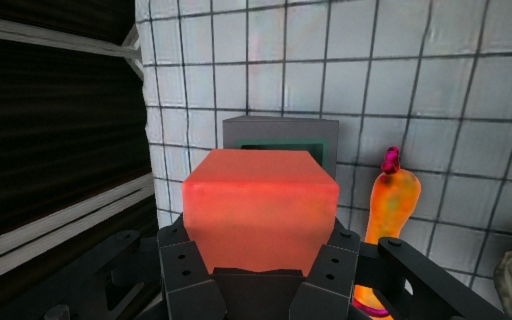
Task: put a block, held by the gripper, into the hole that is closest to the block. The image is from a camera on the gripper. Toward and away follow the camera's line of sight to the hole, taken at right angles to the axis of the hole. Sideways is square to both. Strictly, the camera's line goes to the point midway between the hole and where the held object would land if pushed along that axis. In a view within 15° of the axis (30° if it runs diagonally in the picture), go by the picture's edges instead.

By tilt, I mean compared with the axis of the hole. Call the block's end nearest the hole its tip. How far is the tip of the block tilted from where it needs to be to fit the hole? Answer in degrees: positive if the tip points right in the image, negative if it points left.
+9°
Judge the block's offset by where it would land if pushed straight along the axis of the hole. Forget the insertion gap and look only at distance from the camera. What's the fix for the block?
Move it away from the camera.
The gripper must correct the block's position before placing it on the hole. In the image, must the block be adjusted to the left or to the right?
To the right
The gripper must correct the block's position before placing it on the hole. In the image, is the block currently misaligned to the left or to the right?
To the left
